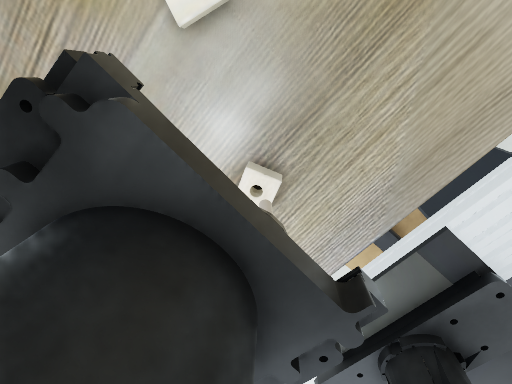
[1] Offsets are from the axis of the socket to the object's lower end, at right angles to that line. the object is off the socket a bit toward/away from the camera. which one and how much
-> toward, 2.6 mm

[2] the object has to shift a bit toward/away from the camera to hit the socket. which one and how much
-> away, 2.6 mm

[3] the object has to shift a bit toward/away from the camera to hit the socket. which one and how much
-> away, 2.6 mm

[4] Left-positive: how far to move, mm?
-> 8.6 mm
